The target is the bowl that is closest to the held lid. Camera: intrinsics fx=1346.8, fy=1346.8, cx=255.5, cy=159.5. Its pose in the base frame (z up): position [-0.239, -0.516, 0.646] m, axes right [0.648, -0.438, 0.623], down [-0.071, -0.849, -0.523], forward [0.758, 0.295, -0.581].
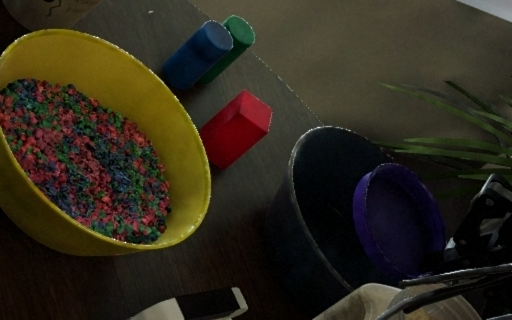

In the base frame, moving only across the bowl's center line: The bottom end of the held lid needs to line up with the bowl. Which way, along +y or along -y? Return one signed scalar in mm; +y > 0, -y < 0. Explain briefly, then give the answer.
Move down in the image ≈ -12.5 mm, along [0.25, -0.97, 0.00]
Move farther from the camera ≈ 2.6 mm, along [0.97, 0.25, 0.00]
y: -12.5 × -0.97 + 2.6 × 0.25 = 12.8 mm
Answer: +12.8

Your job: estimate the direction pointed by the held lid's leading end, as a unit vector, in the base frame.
[0.03, 0.21, -0.98]

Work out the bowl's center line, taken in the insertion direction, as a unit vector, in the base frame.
[0.00, 0.00, -1.00]

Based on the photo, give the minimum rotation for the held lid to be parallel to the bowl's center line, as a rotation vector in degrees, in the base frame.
[-12, 2, 0]

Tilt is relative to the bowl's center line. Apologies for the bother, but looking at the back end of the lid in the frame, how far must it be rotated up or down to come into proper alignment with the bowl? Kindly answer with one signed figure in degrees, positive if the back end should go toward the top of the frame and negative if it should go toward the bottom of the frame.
+11°

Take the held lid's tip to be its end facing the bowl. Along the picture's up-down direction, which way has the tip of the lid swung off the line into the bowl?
Upward

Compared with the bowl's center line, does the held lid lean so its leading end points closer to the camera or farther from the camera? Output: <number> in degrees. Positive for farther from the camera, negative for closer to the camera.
+5
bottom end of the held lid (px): [391, 226]
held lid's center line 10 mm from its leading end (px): [401, 222]
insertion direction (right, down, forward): [-0.62, 0.52, 0.58]
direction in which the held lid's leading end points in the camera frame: [-0.68, 0.33, 0.65]
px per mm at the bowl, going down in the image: 1.3
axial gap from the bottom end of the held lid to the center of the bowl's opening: 12.0 mm
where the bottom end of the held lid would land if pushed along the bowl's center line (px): [381, 234]
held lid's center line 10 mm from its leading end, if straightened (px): [400, 220]
